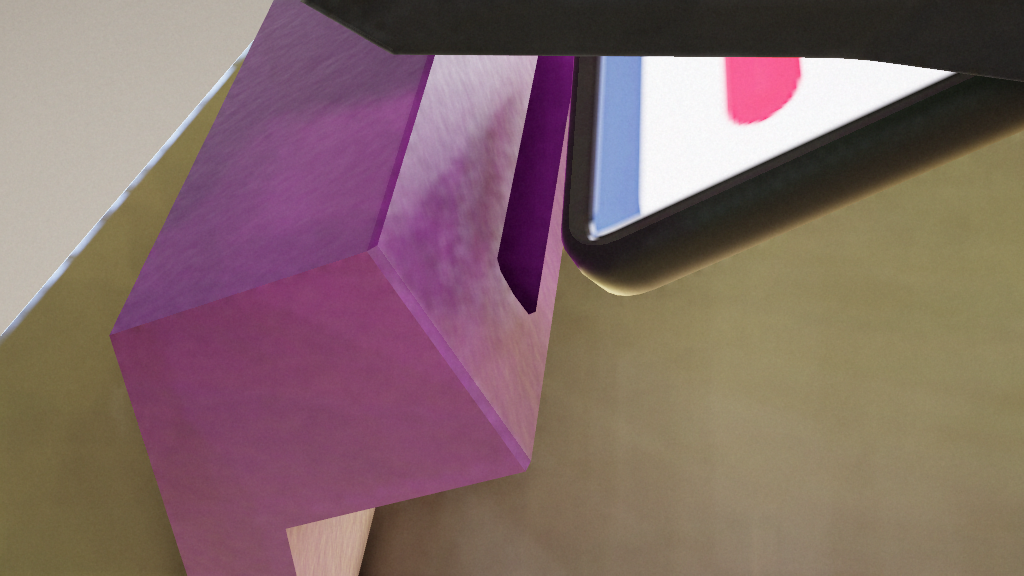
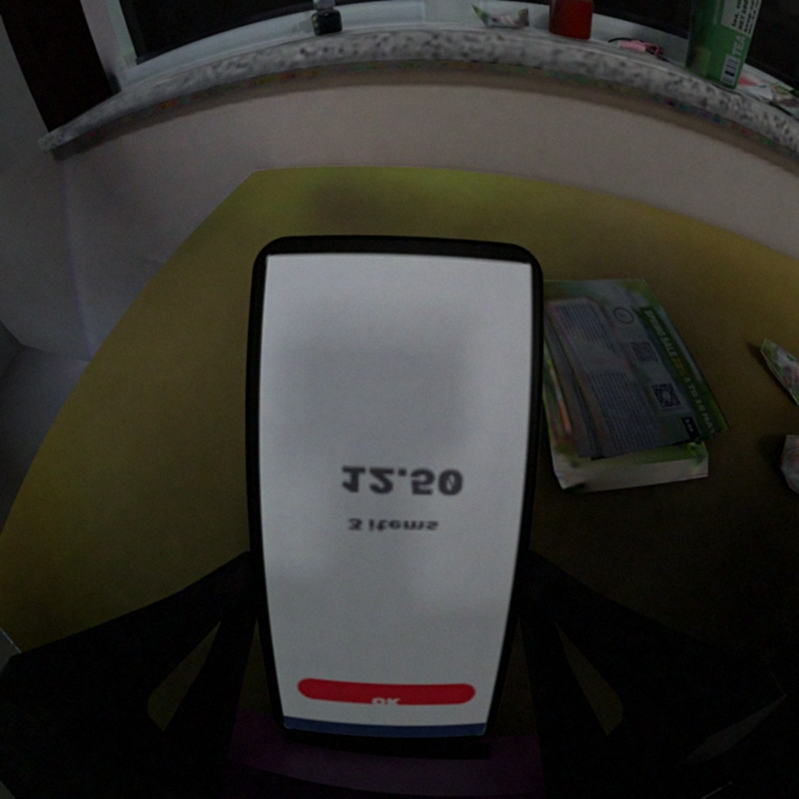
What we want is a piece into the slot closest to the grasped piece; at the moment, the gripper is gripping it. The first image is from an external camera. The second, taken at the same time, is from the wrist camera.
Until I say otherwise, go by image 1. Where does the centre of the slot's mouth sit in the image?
(550, 101)
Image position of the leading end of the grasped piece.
(582, 90)
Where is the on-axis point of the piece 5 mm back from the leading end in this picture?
(614, 73)
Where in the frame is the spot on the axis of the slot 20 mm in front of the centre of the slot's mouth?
(689, 52)
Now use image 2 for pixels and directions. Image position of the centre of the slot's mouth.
(384, 747)
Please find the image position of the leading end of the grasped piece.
(383, 738)
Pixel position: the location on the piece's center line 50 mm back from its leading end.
(386, 634)
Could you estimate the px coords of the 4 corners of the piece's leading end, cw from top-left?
(292, 722), (476, 728), (479, 743), (287, 737)
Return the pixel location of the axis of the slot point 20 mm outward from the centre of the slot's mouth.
(385, 707)
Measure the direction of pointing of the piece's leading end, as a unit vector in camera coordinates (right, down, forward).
[-0.03, 1.00, 0.04]
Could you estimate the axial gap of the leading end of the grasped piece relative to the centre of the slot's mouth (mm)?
4.8 mm
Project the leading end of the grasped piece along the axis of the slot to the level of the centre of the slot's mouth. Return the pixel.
(383, 747)
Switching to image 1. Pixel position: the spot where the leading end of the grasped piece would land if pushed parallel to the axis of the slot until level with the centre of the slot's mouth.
(550, 101)
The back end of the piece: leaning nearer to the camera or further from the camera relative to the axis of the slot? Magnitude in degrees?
nearer, 6 degrees
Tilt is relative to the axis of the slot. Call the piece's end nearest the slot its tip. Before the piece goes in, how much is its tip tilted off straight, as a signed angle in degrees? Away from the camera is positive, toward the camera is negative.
+6°
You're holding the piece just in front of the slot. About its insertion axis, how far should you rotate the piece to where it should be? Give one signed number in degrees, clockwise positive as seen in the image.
+6°
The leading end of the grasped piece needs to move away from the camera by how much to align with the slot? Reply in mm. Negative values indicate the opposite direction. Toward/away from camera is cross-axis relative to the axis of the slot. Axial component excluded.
-0.3
